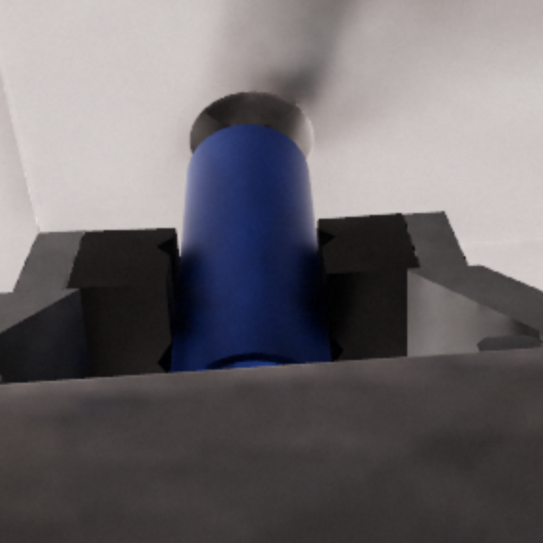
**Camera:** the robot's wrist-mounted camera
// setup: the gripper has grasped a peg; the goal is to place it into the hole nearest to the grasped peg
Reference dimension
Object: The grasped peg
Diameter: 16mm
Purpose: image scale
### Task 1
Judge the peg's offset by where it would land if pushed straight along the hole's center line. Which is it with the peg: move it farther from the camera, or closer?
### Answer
Move it farther from the camera, 1.6 mm.
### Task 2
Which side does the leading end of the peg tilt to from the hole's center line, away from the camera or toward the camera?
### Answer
Away
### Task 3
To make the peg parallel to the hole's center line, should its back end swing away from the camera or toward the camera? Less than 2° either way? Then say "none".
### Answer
Away
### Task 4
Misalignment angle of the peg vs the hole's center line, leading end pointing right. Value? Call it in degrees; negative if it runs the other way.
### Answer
+1.1
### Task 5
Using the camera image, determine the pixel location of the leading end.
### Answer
(248, 177)
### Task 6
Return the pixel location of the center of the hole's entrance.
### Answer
(252, 141)
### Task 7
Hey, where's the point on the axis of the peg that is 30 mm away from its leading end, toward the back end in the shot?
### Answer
(251, 308)
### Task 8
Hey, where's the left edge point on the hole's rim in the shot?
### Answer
(190, 144)
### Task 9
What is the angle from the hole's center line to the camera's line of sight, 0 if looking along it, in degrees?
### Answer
39.2°
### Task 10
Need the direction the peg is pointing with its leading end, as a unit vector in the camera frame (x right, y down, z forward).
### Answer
[-0.14, -0.50, 0.85]
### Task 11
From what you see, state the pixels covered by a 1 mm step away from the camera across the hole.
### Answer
5.6
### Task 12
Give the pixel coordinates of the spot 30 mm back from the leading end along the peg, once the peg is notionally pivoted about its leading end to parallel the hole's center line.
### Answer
(259, 351)
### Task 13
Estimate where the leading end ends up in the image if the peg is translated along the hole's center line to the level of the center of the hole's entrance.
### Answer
(245, 132)
